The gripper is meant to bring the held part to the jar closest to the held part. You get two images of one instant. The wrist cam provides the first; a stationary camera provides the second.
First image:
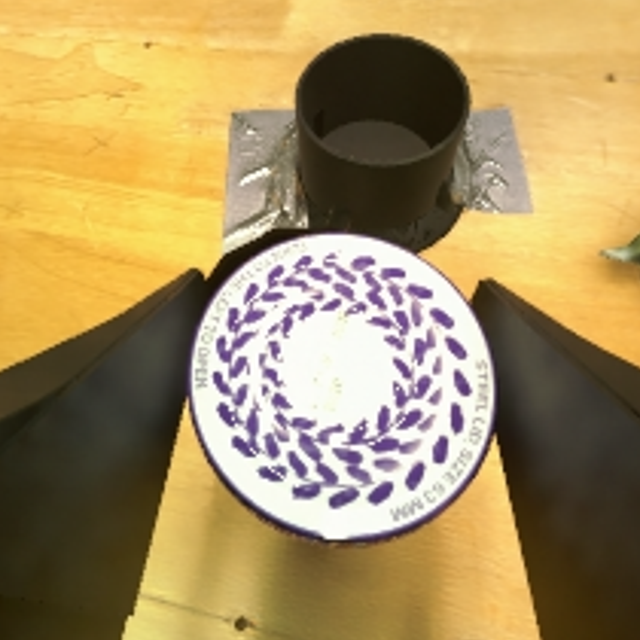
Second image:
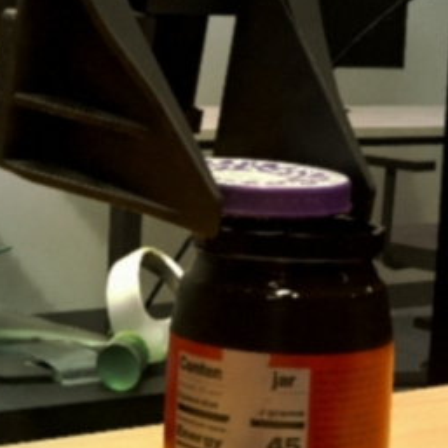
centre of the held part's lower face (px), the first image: [336, 376]
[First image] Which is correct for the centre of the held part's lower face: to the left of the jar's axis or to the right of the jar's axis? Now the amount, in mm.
7 mm right
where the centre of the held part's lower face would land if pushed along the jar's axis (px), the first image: [335, 381]
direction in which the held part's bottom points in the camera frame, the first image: [0.10, 0.50, 0.86]
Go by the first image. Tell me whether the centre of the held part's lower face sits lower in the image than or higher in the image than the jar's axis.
lower
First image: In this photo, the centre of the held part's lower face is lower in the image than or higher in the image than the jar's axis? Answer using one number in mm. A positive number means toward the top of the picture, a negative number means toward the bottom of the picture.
-12
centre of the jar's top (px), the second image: [288, 223]
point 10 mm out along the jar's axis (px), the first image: [301, 319]
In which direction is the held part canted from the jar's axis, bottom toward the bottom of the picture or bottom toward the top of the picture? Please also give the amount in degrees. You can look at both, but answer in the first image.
2° down
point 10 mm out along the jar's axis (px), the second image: [290, 191]
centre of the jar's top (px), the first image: [303, 332]
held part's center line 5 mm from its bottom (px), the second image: [246, 185]
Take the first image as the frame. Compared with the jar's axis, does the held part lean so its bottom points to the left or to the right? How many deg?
0°
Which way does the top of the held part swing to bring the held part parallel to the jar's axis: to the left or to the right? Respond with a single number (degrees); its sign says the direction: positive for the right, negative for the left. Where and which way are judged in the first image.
0
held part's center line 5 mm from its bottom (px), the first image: [336, 370]
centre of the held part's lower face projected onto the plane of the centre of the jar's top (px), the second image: [244, 220]
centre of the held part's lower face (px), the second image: [245, 201]
